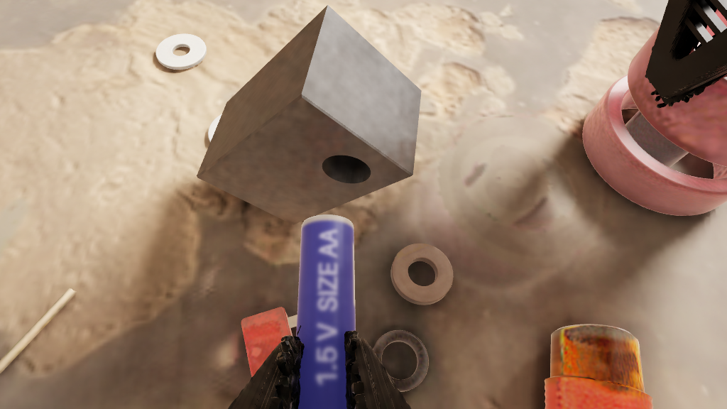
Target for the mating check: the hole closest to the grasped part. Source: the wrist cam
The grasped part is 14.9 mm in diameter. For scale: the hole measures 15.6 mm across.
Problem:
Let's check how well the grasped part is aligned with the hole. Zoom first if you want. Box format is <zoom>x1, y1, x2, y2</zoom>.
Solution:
<zoom>140, 19, 530, 409</zoom>
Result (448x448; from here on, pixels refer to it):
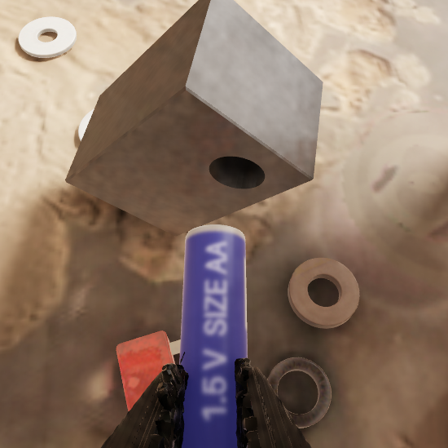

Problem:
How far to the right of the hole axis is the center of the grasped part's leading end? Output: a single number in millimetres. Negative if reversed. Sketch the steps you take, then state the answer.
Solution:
Leading end at [215, 231], hole at [236, 173]
Gap along the axis ≈ 19.5 mm
Pushed straight in, it lands at [228, 168]
Its miss has a component of 9.0 px to the left
Scale that way ≈ 3.65 px/mm
Offset = 9.0 / 3.65 = 2.5 mm
Final answer: -2.5

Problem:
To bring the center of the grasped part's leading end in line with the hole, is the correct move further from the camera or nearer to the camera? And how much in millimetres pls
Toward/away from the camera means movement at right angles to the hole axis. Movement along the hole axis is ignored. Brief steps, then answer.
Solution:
Leading end at [215, 231], hole at [236, 173]
Gap along the axis ≈ 19.5 mm
Pushed straight in, it lands at [228, 168]
Its miss has a component of 3.5 px nearer to the camera
Scale that way ≈ 2.02 px/mm
Offset = 3.5 / 2.02 = 1.7 mm
Final answer: Further, 1.7 mm

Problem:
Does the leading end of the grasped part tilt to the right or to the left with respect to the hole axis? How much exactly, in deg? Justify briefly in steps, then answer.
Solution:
Leading end at [215, 231]
30 mm back along its center line: [213, 353]
If it were straight, that would be at [190, 351]
The difference has a component of 23.2 px to the right
At about 4.51 px/mm, that's 23.2 / 4.51 = 5.1 mm
Its back end leans asin(5.1 / 30) = 10° that way, so its leading end points to the left
Final answer: Left, 10°

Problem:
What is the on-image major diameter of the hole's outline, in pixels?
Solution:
57 px

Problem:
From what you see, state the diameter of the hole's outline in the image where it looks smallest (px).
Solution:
31 px

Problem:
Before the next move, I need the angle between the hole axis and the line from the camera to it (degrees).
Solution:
57°

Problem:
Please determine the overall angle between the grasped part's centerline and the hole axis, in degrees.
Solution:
10°
